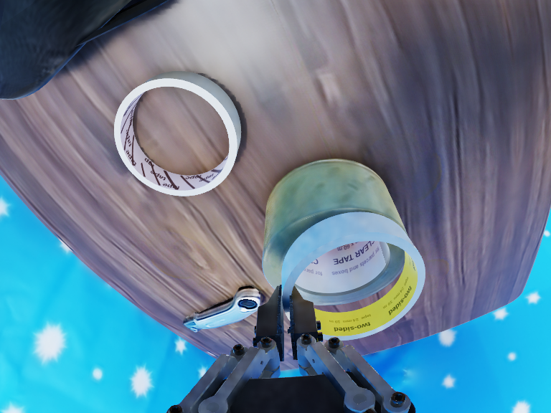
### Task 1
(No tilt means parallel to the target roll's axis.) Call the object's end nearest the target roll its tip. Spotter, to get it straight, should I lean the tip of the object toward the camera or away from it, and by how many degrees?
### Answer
Toward the camera, 12°
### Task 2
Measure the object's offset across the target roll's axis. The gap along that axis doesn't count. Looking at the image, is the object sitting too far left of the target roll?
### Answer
No
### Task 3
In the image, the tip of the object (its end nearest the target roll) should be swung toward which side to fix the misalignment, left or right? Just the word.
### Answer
right
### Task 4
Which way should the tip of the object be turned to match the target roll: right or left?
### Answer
Right
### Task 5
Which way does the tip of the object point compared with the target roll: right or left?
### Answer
Left
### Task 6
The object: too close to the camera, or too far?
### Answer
Too close
